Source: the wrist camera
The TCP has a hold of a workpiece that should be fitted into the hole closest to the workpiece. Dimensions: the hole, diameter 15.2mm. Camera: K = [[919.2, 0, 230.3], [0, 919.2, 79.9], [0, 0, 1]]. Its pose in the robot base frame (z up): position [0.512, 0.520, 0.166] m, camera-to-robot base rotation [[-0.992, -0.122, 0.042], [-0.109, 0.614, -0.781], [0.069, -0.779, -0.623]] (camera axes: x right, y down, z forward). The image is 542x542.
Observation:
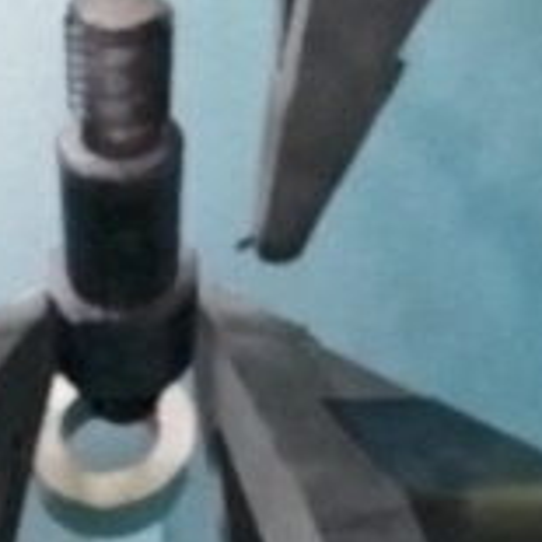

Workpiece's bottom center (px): (123, 395)
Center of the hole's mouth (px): (111, 425)
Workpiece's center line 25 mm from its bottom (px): (121, 276)
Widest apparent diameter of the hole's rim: 103 px
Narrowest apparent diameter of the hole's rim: 92 px
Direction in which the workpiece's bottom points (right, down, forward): [-0.06, 0.82, 0.57]
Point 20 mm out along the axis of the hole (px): (109, 346)
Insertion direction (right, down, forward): [-0.07, 0.78, 0.62]
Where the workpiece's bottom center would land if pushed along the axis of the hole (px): (123, 423)
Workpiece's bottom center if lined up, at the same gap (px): (110, 397)
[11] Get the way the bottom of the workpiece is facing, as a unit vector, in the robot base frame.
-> [-0.02, 0.07, -1.00]
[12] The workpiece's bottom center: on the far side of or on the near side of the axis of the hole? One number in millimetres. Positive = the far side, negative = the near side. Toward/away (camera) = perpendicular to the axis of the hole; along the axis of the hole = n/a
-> 0
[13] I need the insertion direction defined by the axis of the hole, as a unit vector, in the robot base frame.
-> [0.00, 0.00, -1.00]
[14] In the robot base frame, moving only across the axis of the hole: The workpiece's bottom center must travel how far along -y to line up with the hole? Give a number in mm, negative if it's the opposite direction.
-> -1
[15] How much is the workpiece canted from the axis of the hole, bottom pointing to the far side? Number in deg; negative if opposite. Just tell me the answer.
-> -4
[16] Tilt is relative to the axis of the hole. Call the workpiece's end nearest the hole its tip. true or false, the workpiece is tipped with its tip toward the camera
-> true
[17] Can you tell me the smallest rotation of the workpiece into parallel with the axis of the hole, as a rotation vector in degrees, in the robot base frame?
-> [-4, -1, 0]
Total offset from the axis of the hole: 2 mm
